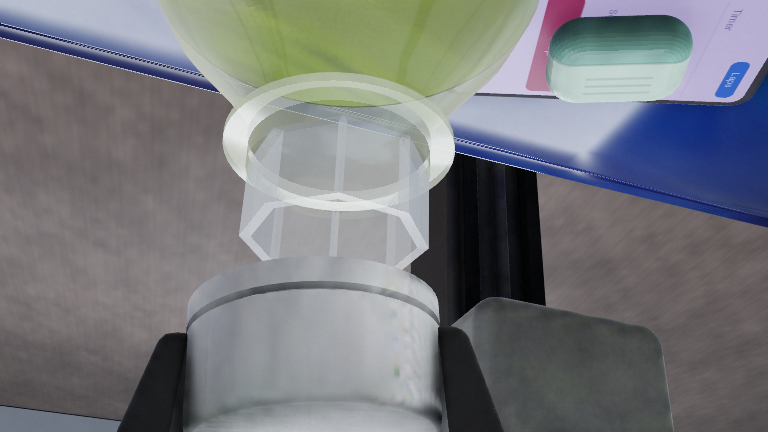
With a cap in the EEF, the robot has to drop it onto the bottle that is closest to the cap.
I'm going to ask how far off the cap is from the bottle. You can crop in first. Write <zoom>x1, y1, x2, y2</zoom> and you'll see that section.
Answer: <zoom>180, 72, 540, 432</zoom>
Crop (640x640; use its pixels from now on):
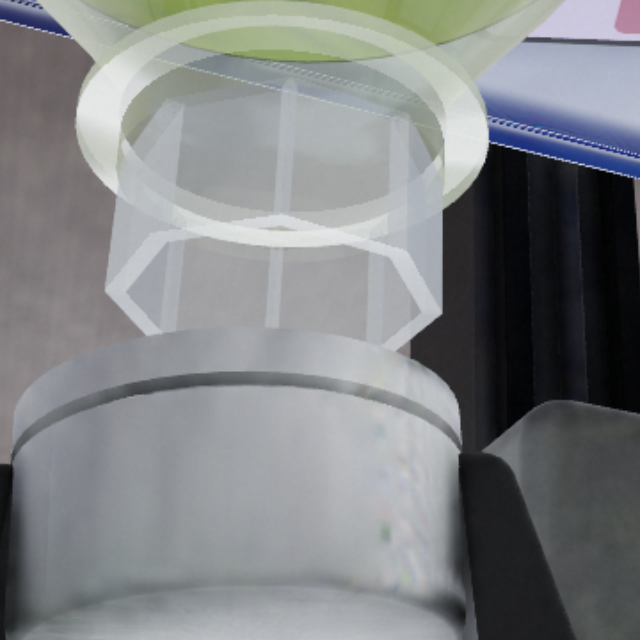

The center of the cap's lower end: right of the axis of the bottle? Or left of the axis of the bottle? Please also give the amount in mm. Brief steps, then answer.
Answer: Leading end at (239, 427), bottle at (272, 301)
Gap along the axis ≈ 10.2 mm
Pushed straight on, it lands at (248, 300)
Its miss has a component of 24.2 px left
Scale that way ≈ 13.65 px/mm
Offset = 24.2 / 13.65 = 1.8 mm
Answer: left, 1.8 mm

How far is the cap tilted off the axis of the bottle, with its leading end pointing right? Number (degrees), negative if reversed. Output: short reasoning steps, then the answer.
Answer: Leading end at (239, 427)
10 mm back along its center line: (240, 565)
If it were straight, that would be at (228, 565)
The difference has a component of 11.2 px right
At about 15.0 px/mm, that's 11.2 / 15.0 = 0.7 mm
Its rear end leans asin(0.7 / 10) = 4° that way, so its leading end points left
Answer: -4

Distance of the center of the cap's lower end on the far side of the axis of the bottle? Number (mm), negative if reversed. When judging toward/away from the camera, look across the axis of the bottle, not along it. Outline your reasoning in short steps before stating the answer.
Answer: Leading end at (239, 427), bottle at (272, 301)
Gap along the axis ≈ 10.2 mm
Pushed straight on, it lands at (248, 300)
Its miss has a component of 0.2 px towards the camera
Scale that way ≈ 6.45 px/mm
Offset = 0.2 / 6.45 = 0.0 mm
Answer: 0.0
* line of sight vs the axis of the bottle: 62°
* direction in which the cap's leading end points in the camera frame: [-0.04, -0.87, 0.49]
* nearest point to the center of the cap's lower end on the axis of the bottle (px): (264, 429)
